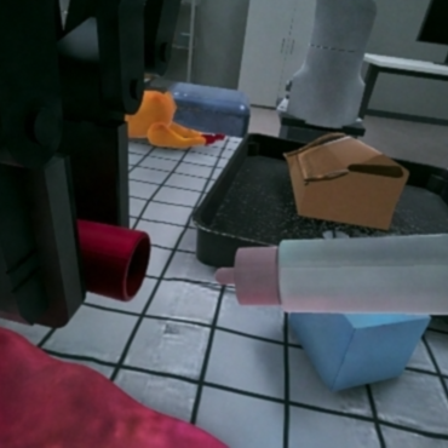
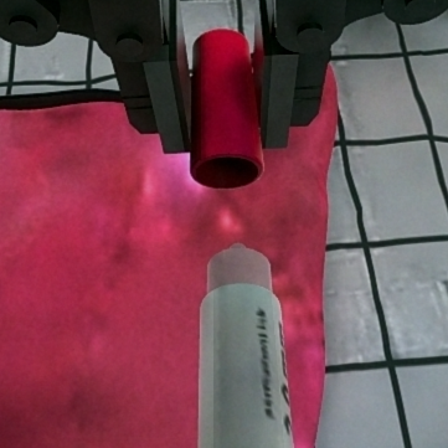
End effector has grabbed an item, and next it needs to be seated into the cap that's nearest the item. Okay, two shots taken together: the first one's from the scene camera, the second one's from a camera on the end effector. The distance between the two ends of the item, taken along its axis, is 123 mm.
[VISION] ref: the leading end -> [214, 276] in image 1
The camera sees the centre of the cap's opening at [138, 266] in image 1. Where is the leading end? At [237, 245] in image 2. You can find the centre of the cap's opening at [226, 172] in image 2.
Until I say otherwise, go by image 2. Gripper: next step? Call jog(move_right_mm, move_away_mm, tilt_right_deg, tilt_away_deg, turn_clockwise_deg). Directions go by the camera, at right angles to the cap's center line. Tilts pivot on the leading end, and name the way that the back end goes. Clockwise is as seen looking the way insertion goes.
jog(-1.5, 0.9, 1, 18, 0)
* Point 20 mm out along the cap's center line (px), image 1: [223, 286]
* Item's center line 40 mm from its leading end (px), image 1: [409, 273]
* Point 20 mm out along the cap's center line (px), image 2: [231, 257]
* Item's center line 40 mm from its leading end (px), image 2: [245, 434]
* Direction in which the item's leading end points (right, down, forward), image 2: [0.02, -0.65, 0.76]
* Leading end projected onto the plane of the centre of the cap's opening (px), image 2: [233, 170]
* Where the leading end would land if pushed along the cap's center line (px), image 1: [141, 259]
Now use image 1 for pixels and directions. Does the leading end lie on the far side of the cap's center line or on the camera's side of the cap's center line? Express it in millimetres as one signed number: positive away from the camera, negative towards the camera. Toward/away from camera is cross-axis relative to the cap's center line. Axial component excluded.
0.5
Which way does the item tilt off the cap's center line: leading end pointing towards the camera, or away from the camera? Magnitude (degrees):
Away, 13 degrees
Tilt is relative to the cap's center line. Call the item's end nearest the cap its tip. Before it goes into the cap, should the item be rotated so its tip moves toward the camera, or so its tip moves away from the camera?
It should be rotated so its tip moves toward the camera.
